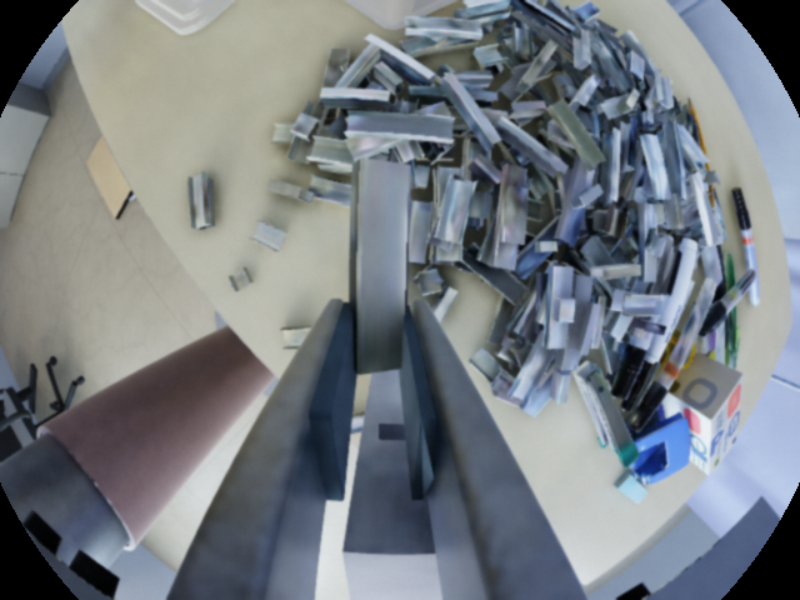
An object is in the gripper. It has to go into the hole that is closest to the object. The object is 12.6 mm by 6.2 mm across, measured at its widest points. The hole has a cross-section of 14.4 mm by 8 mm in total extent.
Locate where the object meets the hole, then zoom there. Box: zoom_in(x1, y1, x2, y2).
zoom_in(260, 200, 560, 500)
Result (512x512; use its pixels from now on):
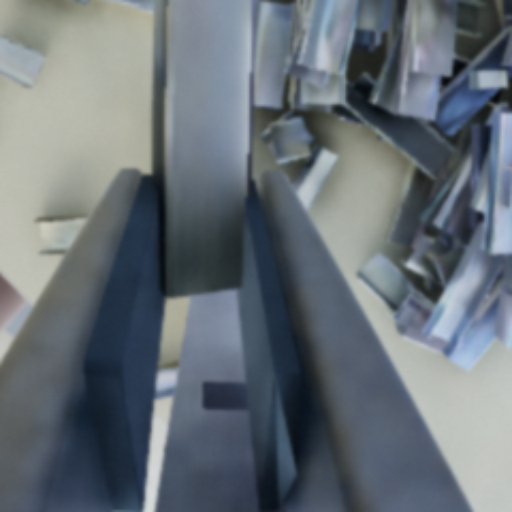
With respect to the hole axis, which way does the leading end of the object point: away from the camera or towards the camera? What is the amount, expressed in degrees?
0°
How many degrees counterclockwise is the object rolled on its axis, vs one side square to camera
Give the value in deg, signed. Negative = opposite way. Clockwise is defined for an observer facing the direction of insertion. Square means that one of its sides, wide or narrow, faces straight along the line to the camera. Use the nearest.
23
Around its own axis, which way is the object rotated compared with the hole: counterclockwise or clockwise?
counterclockwise
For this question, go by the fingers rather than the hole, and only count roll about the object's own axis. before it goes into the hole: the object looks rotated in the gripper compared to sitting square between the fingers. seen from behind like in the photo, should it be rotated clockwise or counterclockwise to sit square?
clockwise
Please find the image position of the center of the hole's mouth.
(247, 396)
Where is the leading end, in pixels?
(201, 285)
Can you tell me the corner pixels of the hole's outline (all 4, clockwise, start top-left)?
(202, 381), (289, 383), (295, 410), (200, 409)
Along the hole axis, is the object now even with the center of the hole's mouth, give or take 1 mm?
no
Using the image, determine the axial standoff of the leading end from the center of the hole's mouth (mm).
19.2
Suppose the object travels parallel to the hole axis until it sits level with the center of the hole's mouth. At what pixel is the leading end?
(199, 395)
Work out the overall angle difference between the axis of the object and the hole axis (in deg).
1
